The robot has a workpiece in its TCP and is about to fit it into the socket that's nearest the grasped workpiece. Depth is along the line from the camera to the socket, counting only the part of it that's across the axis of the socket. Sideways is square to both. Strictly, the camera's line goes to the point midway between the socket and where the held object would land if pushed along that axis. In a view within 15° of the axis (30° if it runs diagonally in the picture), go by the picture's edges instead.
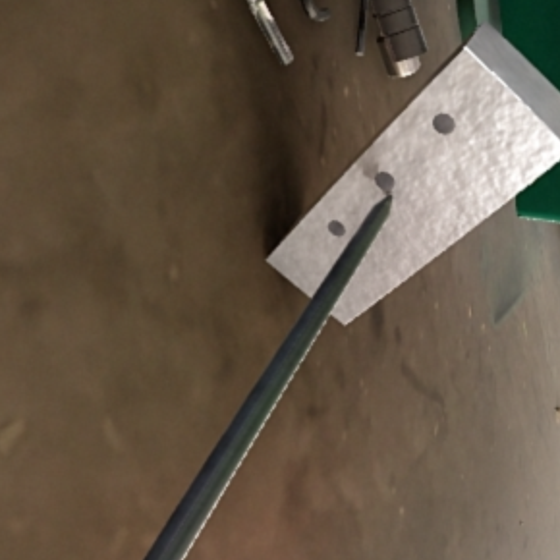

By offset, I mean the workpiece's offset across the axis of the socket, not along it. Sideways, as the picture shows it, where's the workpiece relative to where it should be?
Too far right
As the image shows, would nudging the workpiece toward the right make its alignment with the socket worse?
Yes
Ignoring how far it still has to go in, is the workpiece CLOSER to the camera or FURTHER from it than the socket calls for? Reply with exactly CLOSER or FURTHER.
FURTHER
